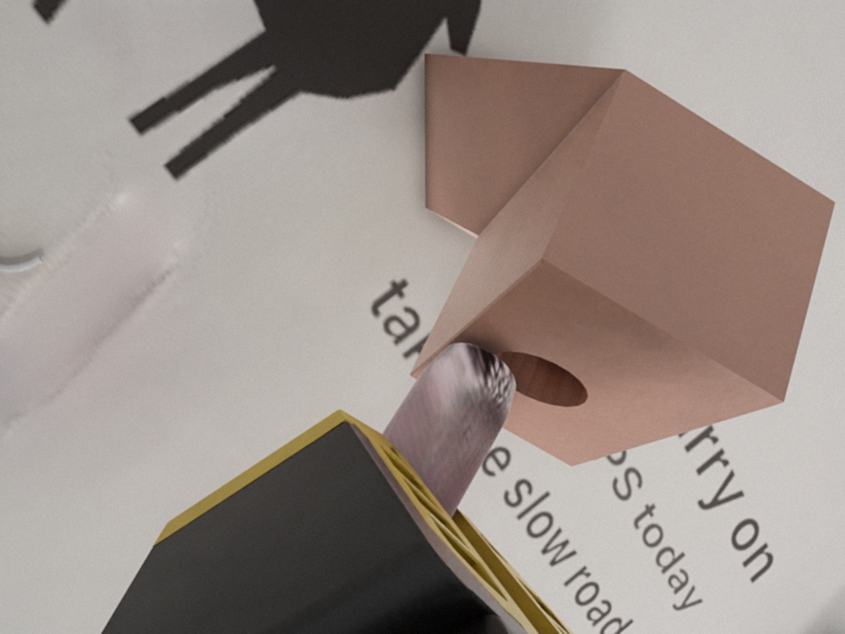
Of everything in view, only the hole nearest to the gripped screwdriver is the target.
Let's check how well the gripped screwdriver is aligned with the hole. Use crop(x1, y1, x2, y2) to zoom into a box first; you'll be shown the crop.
crop(330, 220, 710, 600)
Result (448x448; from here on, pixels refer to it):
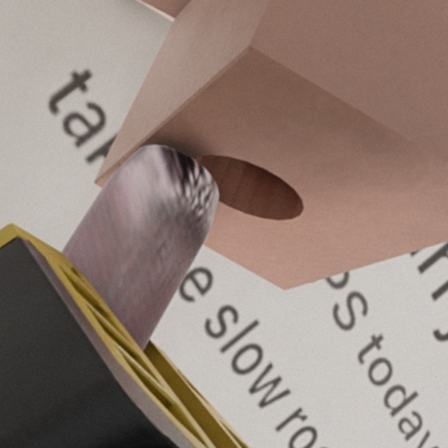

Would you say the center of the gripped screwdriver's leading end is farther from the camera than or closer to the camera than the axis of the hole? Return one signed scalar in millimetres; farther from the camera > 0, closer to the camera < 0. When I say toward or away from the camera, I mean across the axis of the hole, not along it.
1.2

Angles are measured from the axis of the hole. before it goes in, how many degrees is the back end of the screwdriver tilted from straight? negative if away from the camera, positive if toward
+5°

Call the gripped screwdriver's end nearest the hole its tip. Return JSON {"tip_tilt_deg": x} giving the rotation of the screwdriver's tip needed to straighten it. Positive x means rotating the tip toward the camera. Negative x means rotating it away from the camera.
{"tip_tilt_deg": 5}

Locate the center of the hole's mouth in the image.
(245, 188)

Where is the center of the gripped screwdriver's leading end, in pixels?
(181, 168)

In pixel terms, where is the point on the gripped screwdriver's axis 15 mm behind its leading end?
(139, 237)

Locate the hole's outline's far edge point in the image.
(234, 209)

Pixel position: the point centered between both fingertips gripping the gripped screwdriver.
(72, 317)

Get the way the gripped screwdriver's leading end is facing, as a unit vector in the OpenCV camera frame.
[0.49, -0.73, 0.47]

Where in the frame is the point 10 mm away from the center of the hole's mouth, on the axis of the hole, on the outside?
(224, 239)

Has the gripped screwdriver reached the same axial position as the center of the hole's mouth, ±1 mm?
Yes

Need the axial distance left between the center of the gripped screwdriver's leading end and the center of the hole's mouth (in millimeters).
0.9

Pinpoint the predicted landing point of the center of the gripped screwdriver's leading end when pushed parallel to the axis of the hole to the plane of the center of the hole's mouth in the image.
(183, 164)
